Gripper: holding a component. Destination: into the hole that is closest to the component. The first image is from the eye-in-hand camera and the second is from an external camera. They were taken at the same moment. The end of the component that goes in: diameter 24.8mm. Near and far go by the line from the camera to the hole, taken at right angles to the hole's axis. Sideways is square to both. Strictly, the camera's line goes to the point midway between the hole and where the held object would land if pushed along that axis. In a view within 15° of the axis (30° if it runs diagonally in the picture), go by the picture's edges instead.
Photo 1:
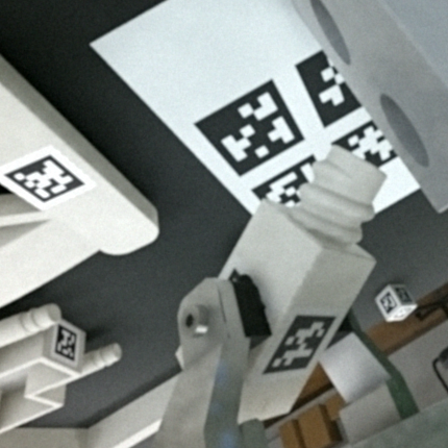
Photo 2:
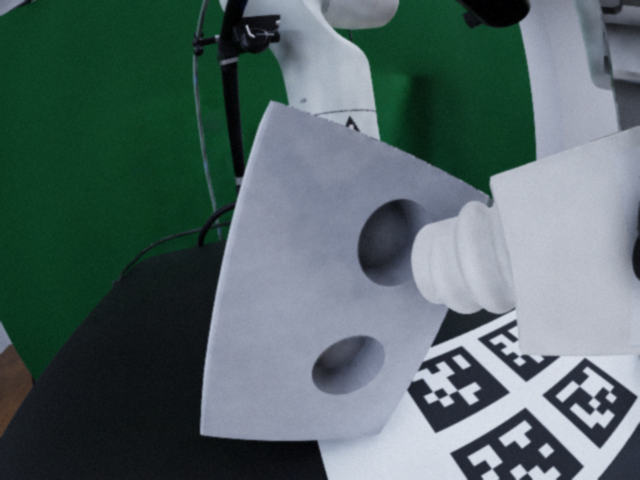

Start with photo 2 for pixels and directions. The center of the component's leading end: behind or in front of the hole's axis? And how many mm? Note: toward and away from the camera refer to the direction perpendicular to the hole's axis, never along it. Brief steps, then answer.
Photo 2: leading end at (436, 263), hole at (398, 244)
Photo 1: leading end at (360, 160), hole at (403, 131)
Let g be the gap along the axis, d the offset away from photo 2's camera, and s the offset downward in photo 2
s ≈ -0.2 mm
In photo 2 it looks 10.7 mm out along the axis: 0.59 g + 0.81 d = 10.7
In photo 1 it looks 15.8 mm out along the axis: 0.98 g + 0.22 d + 0.02 s = 15.8
Solving: g = 15.7 mm, d = 1.7 mm
Answer: 1.7 mm behind
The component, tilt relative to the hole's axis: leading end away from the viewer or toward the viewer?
toward
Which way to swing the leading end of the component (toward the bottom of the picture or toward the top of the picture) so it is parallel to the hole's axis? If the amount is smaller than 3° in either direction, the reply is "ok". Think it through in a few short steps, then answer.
Leading end at (436, 263)
30 mm back along its center line: (552, 245)
If it were straight, that would be at (533, 317)
The difference has a component of 75.6 px toward the top of the picture
At about 5.45 px/mm, that's 75.6 / 5.45 = 13.9 mm
Its tail end leans asin(13.9 / 30) = 28° that way, so its leading end points toward the bottom of the picture
Answer: up
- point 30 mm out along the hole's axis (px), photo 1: (321, 183)
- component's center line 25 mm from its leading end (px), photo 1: (321, 228)
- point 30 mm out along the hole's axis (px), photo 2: (471, 283)
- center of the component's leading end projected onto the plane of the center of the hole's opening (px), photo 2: (403, 246)
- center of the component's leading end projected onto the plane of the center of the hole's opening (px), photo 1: (403, 132)
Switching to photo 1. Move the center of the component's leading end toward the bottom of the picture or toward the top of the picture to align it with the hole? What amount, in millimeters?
0.3 mm up
